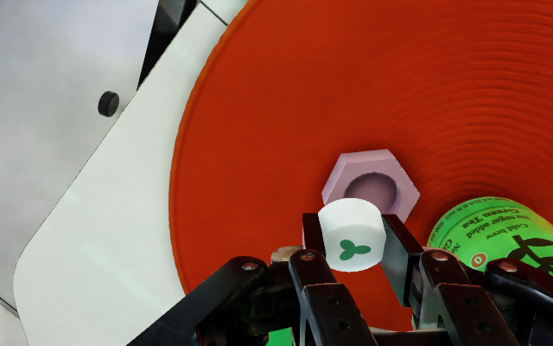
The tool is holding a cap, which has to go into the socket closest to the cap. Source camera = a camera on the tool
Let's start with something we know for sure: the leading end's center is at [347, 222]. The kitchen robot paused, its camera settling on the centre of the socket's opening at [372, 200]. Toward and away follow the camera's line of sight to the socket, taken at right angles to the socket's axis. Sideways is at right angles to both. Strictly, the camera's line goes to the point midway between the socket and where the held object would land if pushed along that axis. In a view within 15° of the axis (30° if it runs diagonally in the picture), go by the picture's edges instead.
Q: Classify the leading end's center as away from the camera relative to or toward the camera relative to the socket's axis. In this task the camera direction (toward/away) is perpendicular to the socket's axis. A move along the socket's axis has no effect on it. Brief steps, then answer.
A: Leading end at [347, 222], socket at [372, 200]
Gap along the axis ≈ 39.5 mm
Pushed straight in, it lands at [337, 191]
Its miss has a component of 21.1 px toward the camera
Scale that way ≈ 1.68 px/mm
Offset = 21.1 / 1.68 = 12.6 mm
Answer: toward

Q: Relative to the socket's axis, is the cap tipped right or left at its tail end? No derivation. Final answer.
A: left

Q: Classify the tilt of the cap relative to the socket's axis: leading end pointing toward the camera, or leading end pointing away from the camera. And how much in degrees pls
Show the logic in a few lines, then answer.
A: If it were straight, the cap would be seen about 27° from end-on
It's seen about 45° from end-on
Its tail end leans 45 - 27 = 18° away from the camera, so its leading end points toward the camera
Answer: toward, 18°

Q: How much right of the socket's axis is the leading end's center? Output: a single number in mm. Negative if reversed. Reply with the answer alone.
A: -15.5

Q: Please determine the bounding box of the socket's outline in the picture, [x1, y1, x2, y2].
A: [342, 172, 401, 226]

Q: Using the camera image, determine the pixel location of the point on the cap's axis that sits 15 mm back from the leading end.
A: [352, 247]

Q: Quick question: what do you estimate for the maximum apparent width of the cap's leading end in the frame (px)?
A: 68 px

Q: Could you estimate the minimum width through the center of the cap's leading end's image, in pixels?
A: 48 px

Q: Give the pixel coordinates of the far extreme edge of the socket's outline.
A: [382, 224]

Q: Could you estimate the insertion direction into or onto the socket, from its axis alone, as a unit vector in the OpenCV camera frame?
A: [0.03, -0.31, 0.95]

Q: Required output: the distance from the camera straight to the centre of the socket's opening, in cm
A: 21.9 cm

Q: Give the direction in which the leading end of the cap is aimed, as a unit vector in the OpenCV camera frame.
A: [0.01, -0.60, 0.80]

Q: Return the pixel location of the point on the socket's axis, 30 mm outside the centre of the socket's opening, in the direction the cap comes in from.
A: [384, 223]
